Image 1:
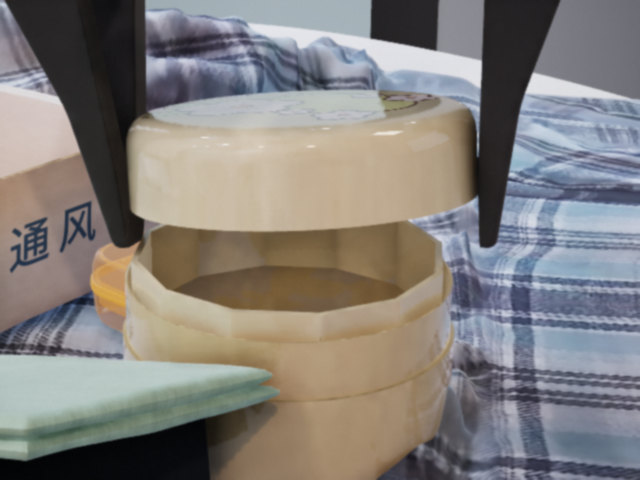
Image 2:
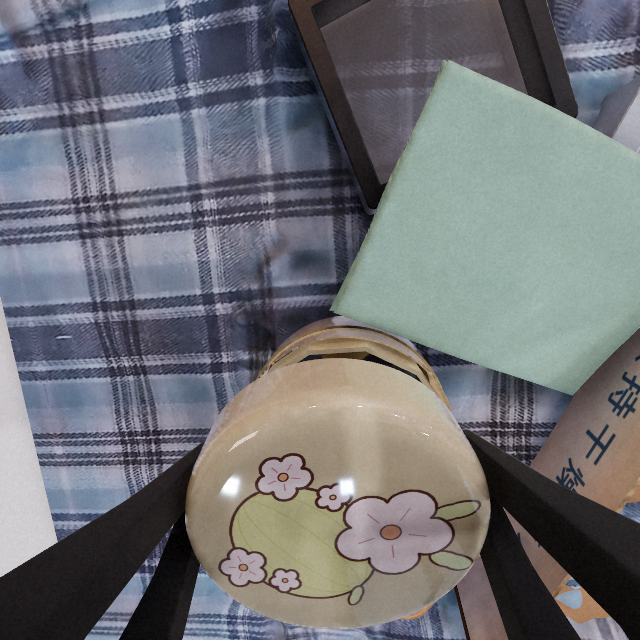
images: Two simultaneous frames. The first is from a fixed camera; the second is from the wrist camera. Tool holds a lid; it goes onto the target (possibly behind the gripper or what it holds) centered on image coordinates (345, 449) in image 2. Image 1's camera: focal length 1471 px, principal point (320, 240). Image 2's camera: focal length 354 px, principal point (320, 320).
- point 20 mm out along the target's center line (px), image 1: (290, 164)
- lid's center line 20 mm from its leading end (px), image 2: (338, 541)
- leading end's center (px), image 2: (334, 476)
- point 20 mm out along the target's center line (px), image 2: (344, 490)
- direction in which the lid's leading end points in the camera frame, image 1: [0.04, 0.98, 0.21]
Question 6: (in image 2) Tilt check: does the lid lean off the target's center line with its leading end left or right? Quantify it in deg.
left, 5 degrees
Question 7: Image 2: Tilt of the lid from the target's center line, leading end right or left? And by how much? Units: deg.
left, 5 degrees
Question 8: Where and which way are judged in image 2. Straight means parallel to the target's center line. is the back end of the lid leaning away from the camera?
yes
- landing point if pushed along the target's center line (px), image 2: (336, 451)
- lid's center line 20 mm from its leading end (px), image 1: (299, 103)
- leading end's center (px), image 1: (304, 196)
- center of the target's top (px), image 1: (289, 251)
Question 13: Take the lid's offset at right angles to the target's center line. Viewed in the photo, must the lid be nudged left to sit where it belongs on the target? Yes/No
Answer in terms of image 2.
No
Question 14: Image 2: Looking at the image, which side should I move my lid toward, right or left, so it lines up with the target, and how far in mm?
Right, 2.8 mm
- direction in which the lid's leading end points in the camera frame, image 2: [0.00, -0.34, 0.94]
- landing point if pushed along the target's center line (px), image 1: (303, 250)
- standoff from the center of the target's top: 12.7 mm
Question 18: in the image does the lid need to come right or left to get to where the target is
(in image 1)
left
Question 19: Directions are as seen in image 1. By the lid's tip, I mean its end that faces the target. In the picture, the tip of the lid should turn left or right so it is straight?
left
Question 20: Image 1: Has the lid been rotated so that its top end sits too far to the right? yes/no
no
